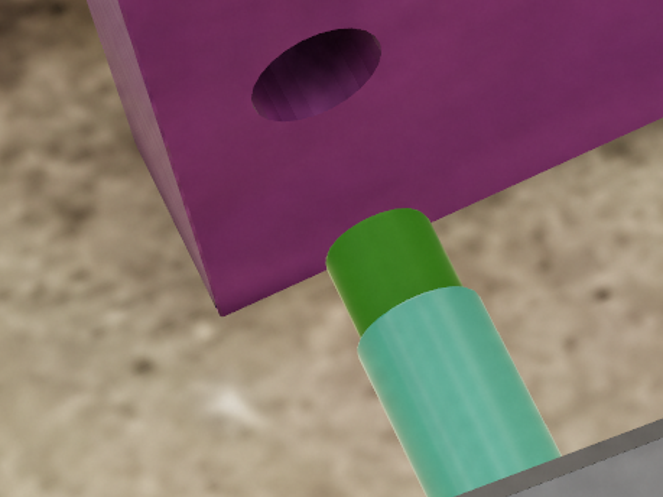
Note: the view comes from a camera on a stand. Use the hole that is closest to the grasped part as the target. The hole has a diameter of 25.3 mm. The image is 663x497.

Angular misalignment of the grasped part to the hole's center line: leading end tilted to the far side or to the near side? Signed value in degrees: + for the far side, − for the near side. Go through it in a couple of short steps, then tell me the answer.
Leading end at [375, 240]
30 mm back along its center line: [447, 382]
If it were straight, that would be at [449, 378]
The difference has a component of 2.4 px to the far side
At about 2.41 px/mm, that's 2.4 / 2.41 = 1.0 mm
Its tail end leans asin(1.0 / 30) = 2° that way, so its leading end points to the near side
Final answer: -2
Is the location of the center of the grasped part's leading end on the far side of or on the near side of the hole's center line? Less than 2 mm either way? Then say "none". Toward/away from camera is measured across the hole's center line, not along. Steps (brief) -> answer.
Leading end at [375, 240], hole at [316, 75]
Gap along the axis ≈ 31.2 mm
Pushed straight in, it lands at [303, 105]
Its miss has a component of 19.8 px to the far side
Scale that way ≈ 2.86 px/mm
Offset = 19.8 / 2.86 = 6.9 mm
Final answer: Far side
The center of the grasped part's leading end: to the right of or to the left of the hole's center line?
Left
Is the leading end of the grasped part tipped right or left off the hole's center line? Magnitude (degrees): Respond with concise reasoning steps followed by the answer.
Leading end at [375, 240]
30 mm back along its center line: [447, 382]
If it were straight, that would be at [449, 378]
The difference has a component of 3.9 px left
At about 5.87 px/mm, that's 3.9 / 5.87 = 0.7 mm
Its tail end leans asin(0.7 / 30) = 1° that way, so its leading end points right
Final answer: Right, 1°
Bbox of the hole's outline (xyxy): [251, 28, 381, 121]
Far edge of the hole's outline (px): [333, 107]
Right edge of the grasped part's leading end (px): [426, 214]
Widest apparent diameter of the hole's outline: 143 px
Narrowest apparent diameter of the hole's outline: 74 px
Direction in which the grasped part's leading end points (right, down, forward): [-0.41, -0.80, 0.44]
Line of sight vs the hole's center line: 59°
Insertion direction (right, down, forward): [-0.43, -0.78, 0.47]
